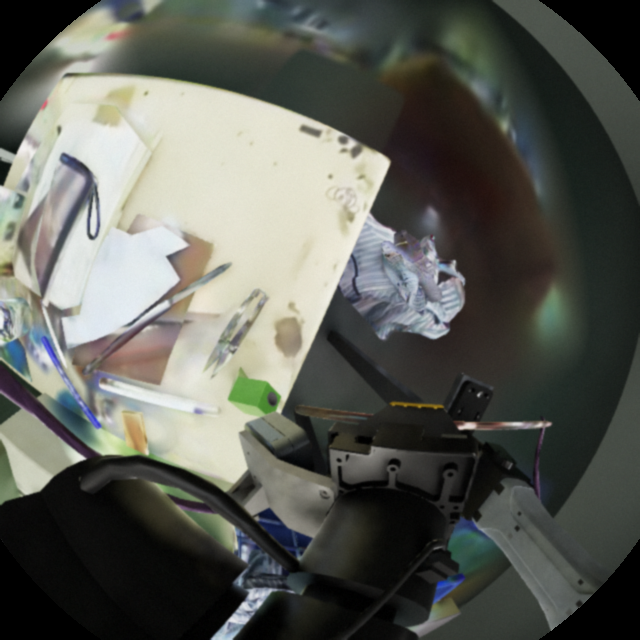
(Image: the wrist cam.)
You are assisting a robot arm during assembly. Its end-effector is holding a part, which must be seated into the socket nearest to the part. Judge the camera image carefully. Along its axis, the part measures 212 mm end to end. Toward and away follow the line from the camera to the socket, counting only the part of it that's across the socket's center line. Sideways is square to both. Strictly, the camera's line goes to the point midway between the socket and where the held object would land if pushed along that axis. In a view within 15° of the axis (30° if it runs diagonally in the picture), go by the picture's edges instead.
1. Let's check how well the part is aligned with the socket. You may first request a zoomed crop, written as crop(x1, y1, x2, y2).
crop(230, 340, 350, 460)
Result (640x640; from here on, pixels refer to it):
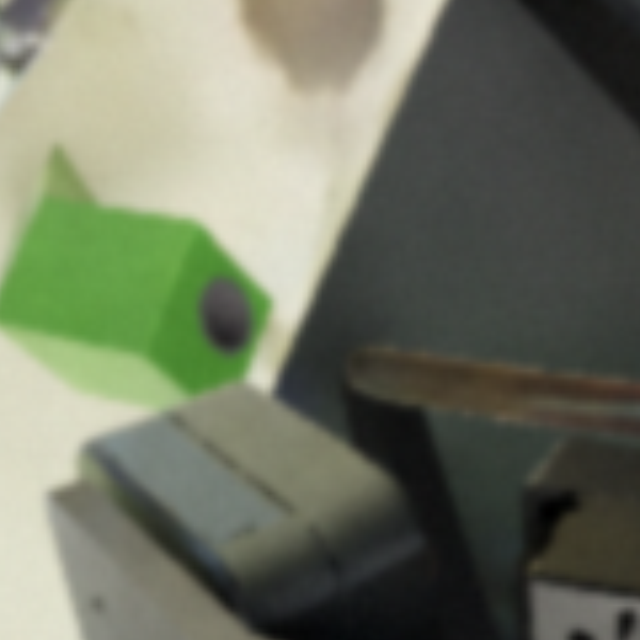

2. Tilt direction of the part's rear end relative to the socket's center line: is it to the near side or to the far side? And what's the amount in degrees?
1° to the near side

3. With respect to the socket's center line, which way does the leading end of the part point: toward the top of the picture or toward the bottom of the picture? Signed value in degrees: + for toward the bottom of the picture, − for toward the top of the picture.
0

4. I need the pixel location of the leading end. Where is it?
[357, 369]

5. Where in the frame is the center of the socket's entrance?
[226, 316]

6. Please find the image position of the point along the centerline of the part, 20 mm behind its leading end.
[467, 387]

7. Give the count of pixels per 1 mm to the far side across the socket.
3.1

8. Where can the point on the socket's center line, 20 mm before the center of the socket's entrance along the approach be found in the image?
[324, 333]

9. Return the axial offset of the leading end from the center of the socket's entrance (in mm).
28.4

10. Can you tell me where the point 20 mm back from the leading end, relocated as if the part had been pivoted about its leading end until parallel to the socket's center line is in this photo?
[467, 387]

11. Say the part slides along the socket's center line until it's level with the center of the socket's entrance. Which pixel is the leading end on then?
[216, 344]
